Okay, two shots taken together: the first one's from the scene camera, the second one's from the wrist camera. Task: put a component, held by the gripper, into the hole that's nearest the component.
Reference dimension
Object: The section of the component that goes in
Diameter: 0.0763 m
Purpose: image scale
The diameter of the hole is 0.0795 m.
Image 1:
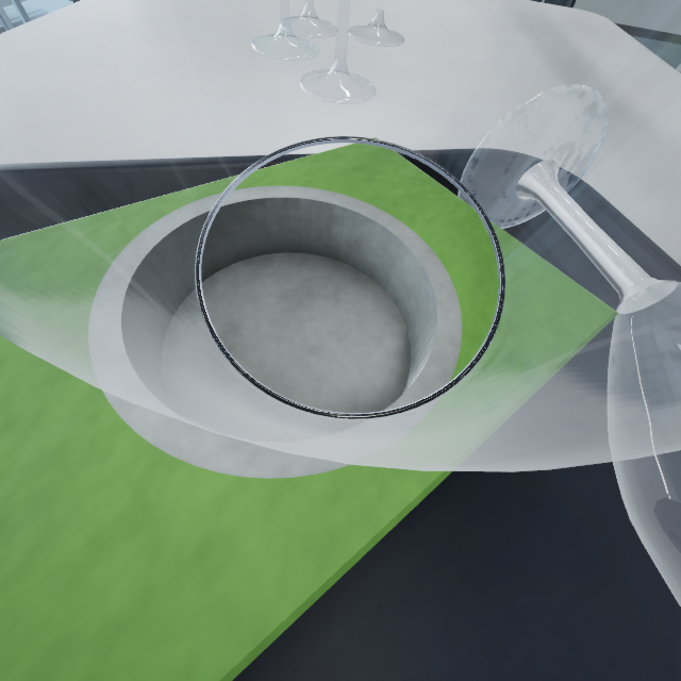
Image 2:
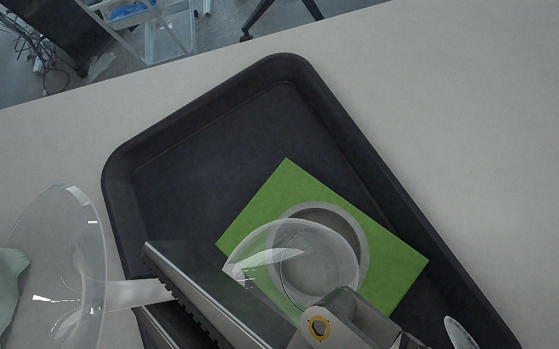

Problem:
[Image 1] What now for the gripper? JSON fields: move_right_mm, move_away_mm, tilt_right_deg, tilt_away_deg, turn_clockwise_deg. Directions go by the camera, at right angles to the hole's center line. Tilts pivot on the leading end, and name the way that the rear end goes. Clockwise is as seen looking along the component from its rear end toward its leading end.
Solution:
{"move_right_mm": -15.3, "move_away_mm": 1.3, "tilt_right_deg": 2, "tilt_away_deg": 18, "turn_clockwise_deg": 0}
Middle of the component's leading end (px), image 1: (353, 262)
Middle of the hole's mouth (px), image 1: (289, 288)
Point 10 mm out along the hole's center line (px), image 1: (287, 259)
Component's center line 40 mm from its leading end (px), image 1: (386, 79)
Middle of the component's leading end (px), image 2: (316, 270)
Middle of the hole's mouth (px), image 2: (315, 251)
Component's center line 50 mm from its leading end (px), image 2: (287, 273)
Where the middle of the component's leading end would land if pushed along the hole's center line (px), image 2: (318, 269)
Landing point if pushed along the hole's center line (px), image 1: (347, 296)
